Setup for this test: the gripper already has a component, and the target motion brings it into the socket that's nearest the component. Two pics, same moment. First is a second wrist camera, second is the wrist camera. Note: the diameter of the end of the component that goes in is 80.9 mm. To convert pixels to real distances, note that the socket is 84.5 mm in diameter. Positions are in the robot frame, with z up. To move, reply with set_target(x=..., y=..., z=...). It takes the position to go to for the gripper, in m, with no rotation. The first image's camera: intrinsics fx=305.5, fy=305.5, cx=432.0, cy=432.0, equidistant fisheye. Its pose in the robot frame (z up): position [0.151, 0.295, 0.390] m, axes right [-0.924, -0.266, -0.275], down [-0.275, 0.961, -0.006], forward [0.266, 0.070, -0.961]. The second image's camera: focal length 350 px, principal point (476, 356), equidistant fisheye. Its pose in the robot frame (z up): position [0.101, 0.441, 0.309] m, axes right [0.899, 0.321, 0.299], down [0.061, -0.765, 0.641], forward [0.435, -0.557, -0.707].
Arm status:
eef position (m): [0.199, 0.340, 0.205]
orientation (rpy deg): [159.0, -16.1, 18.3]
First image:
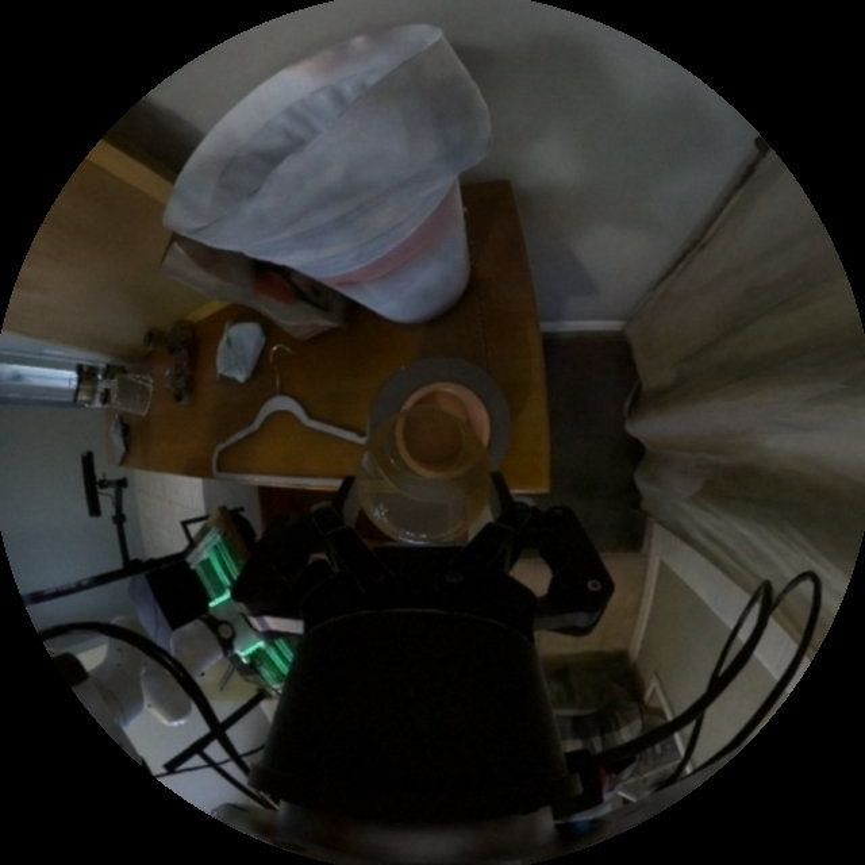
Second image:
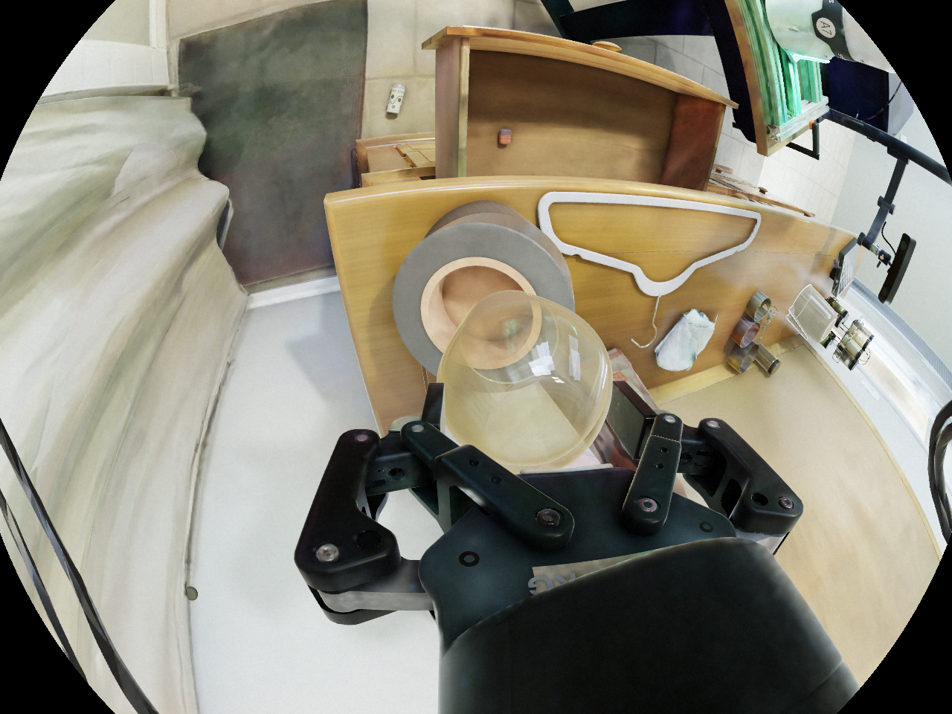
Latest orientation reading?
[159.0, -16.1, 18.3]
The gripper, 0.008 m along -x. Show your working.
Now at [0.199, 0.340, 0.205]
Move by [-0.008, 0.000, 0.000]
x: 0.199 - 0.008 = 0.191
y: 0.340 + 0.000 = 0.340
z: 0.205 + 0.000 = 0.205
So: set_target(x=0.191, y=0.340, z=0.205)
